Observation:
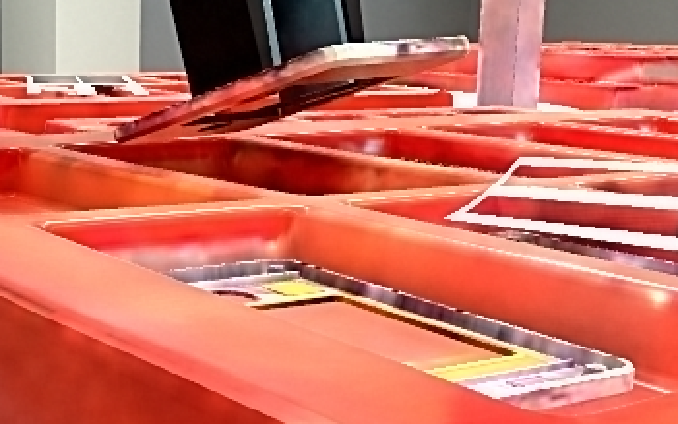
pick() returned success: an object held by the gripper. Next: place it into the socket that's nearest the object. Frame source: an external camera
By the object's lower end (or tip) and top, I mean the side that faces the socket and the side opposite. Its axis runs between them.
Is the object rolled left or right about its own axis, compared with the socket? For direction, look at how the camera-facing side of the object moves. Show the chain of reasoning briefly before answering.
Across its lower end, its midline runs from (208, 111) to (349, 96)
Matched to the socket, that would run from (205, 112) to (352, 95)
So it's rolled about 3° right
=> Right

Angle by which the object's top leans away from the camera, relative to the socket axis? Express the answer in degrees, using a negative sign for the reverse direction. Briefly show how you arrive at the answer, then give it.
If it were straight, the object would be seen about 86° from end-on
It's seen about 97° from end-on
Its top leans 97 - 86 = 11° away from the camera, so its lower end points toward the camera
=> 11

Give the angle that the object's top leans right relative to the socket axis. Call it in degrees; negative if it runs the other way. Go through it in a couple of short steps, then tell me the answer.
Lower end at (281, 103)
10 mm back along its center line: (274, 66)
If it were straight, that would be at (282, 65)
The difference has a component of 8.3 px left
At about 3.81 px/mm, that's 8.3 / 3.81 = 2.2 mm
Its top leans asin(2.2 / 10) = 13° that way, so its lower end points right
=> -13

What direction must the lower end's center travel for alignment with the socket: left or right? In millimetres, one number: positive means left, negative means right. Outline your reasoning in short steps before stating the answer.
Lower end at (281, 103), socket at (255, 162)
Gap along the axis ≈ 18.5 mm
Pushed straight in, it lands at (279, 173)
Its miss has a component of 24.1 px right
Scale that way ≈ 3.66 px/mm
Offset = 24.1 / 3.66 = 6.6 mm
=> 6.6
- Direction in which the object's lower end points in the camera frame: [0.19, 0.98, -0.06]
